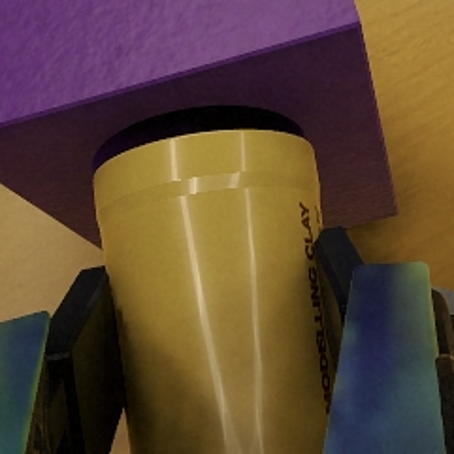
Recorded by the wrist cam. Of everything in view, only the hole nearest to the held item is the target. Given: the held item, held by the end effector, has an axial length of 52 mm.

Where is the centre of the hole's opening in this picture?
(201, 160)
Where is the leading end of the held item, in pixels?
(205, 167)
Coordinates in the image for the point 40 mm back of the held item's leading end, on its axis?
(234, 387)
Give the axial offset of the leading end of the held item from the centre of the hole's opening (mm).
7 mm
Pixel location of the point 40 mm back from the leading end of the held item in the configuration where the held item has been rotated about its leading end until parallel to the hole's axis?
(237, 384)
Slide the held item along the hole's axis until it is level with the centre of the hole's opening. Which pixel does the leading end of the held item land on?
(201, 137)
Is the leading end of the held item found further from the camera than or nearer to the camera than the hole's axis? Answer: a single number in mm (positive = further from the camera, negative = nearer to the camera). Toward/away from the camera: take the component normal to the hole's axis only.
-11
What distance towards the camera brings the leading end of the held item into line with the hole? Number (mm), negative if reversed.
-11
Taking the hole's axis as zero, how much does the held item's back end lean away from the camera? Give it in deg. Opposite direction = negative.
8
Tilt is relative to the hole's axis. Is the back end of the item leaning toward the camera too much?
No
